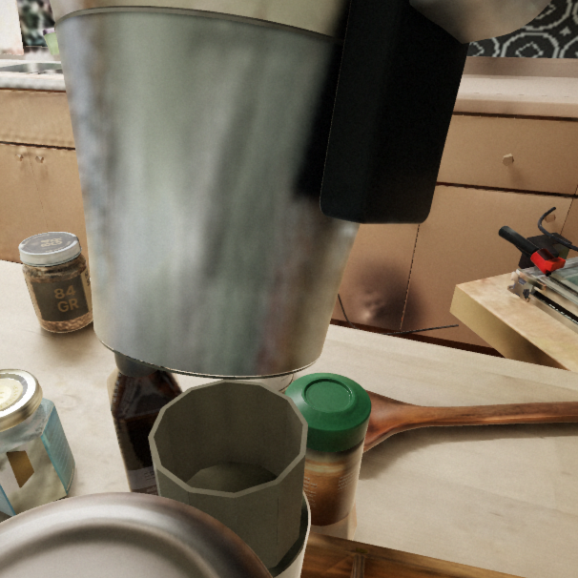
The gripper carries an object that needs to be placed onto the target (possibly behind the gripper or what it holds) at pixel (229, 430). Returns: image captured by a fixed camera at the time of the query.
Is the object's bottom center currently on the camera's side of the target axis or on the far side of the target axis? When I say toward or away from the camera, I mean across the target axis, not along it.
camera's side

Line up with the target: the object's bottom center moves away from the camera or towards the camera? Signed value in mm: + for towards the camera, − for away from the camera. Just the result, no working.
-6.0

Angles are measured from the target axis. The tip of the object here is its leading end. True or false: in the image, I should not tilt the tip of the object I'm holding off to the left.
True

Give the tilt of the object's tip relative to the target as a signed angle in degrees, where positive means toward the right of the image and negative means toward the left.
-9°

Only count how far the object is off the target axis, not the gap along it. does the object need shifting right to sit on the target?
yes

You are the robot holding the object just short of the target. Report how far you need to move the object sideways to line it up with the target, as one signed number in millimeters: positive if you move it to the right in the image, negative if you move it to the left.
+3.1 mm

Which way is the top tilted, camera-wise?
Away from the camera.

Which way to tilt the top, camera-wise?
Toward the camera.

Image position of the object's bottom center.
[210, 334]

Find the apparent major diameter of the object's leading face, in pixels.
229 px

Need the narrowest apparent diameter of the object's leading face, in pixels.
74 px

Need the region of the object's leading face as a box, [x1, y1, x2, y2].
[93, 302, 321, 380]

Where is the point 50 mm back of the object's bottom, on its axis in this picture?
[238, 82]

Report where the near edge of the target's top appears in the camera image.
[233, 497]

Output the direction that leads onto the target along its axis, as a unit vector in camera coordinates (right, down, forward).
[0.00, 0.83, 0.56]

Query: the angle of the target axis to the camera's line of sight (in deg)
44 degrees

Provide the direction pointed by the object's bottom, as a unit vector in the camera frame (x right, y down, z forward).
[-0.13, 0.95, 0.29]

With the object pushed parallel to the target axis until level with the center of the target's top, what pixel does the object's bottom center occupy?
[218, 448]
